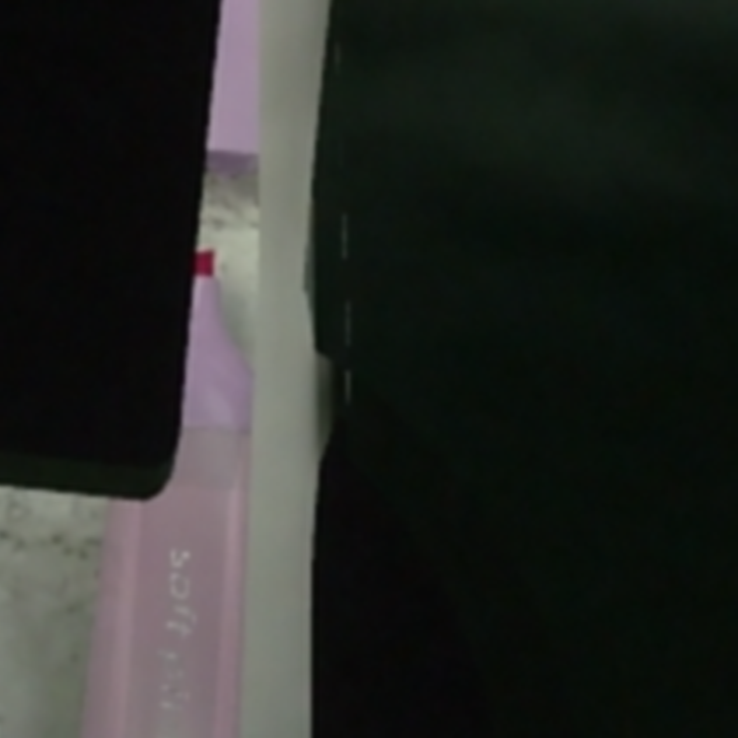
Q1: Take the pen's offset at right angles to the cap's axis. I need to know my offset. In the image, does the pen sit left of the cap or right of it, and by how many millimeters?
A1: Left of it, 4 mm
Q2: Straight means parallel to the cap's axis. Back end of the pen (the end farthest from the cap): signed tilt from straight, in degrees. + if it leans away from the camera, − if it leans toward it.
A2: -3°
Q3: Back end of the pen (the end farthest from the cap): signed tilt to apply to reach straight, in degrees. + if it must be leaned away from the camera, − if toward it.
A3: 3°
